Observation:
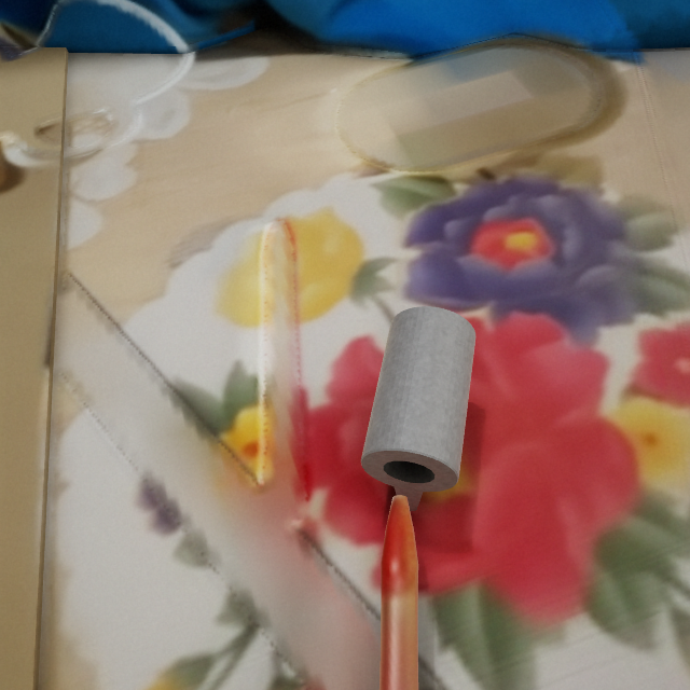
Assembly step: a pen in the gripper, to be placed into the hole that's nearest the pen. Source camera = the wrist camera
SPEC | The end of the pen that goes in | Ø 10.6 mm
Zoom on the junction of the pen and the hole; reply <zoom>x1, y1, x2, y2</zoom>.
<zoom>290, 430, 500, 640</zoom>
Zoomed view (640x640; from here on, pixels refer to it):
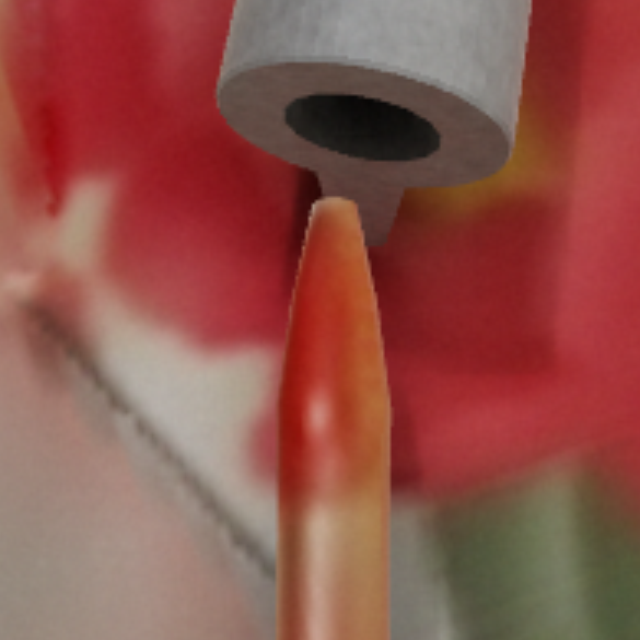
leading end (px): (334, 205)
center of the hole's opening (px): (361, 128)
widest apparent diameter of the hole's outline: 159 px
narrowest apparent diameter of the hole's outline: 61 px
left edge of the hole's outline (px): (282, 112)
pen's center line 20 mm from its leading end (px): (333, 413)
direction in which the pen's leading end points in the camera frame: [0.06, -0.81, 0.58]
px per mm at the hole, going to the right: 10.2
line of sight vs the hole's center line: 68°
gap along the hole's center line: 7 mm
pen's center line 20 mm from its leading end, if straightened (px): (299, 410)
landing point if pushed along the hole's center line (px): (345, 142)
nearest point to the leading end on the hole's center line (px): (350, 193)
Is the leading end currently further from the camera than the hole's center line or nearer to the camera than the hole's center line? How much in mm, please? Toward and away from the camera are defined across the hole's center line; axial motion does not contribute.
4 mm further
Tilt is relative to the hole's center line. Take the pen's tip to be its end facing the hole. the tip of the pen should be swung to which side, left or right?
right
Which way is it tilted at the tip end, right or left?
left
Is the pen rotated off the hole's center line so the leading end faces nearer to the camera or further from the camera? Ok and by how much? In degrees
2° further
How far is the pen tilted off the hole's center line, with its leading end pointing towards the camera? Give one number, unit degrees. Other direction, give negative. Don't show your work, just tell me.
-2
